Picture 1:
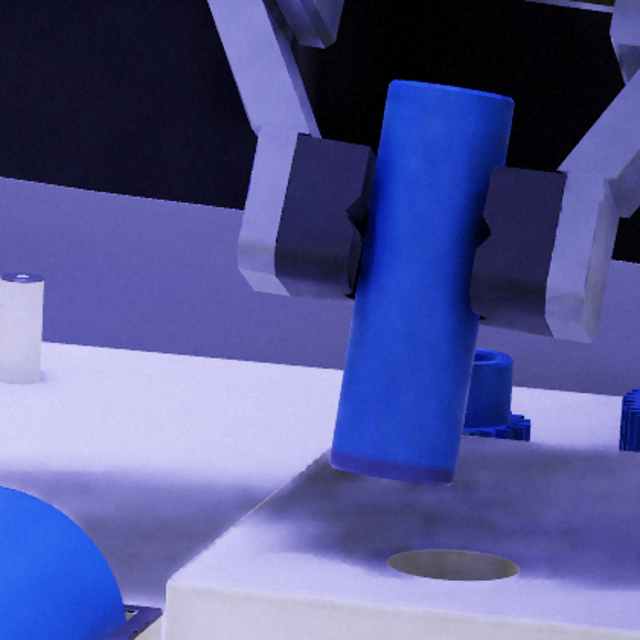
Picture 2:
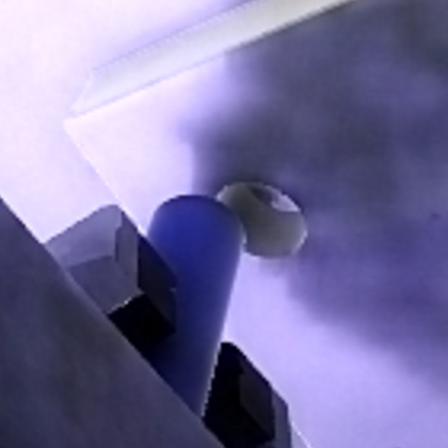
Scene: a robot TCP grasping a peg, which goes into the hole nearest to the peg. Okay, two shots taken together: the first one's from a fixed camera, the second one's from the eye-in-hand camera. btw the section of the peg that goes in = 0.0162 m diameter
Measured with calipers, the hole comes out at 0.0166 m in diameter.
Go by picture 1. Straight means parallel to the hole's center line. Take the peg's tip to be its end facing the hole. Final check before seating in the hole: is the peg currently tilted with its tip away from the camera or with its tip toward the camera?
It is tilted with its tip 9° toward the camera.
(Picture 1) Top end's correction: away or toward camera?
toward
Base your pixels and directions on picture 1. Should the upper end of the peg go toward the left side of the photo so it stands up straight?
Yes
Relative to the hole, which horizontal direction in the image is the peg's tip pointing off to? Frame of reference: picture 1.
Left
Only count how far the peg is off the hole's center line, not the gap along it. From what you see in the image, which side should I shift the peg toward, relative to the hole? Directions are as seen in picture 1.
The right
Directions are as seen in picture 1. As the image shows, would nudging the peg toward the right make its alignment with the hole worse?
No
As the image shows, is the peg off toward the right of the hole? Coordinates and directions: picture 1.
No
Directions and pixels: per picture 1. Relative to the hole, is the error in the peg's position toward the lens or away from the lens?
Toward the lens
